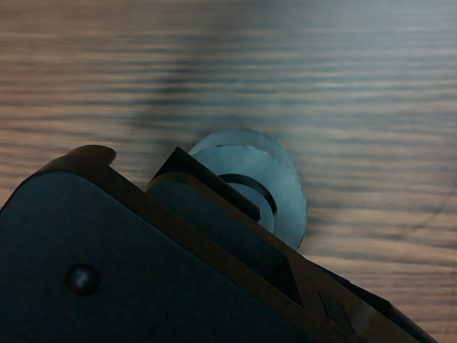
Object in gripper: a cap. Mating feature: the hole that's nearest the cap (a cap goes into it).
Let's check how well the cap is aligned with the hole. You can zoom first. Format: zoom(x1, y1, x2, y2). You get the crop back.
zoom(160, 130, 310, 280)
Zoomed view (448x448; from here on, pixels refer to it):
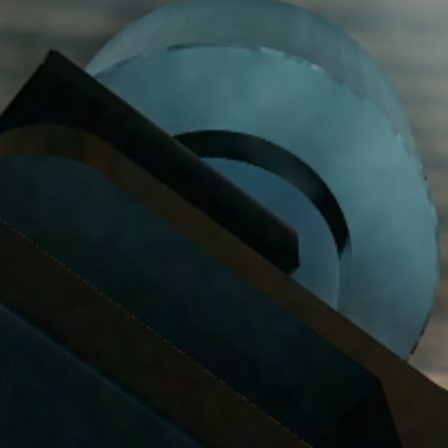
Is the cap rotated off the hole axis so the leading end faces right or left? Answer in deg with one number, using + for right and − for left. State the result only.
1
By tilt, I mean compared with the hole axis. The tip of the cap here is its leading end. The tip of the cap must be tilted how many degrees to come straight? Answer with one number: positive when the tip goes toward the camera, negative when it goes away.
-12°
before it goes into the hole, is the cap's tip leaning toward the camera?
yes
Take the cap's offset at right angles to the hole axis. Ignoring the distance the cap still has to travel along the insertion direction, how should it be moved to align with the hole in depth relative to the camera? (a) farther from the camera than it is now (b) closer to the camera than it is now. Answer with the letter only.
a
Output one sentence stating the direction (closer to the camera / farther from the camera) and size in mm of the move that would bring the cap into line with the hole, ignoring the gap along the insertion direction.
Move it 1.8 mm farther from the camera.
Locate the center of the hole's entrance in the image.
[216, 260]
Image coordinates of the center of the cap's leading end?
[215, 265]
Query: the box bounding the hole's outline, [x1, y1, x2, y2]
[83, 130, 352, 383]
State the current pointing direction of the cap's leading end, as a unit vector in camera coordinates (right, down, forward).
[0.13, -0.46, 0.88]
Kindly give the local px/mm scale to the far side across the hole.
6.9
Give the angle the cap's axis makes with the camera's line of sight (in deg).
35°
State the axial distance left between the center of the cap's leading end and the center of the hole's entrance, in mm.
6.3 mm
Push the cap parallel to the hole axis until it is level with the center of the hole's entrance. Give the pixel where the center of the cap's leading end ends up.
[218, 248]
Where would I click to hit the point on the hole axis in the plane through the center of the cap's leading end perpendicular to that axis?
[213, 277]
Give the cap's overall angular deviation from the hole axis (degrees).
13°
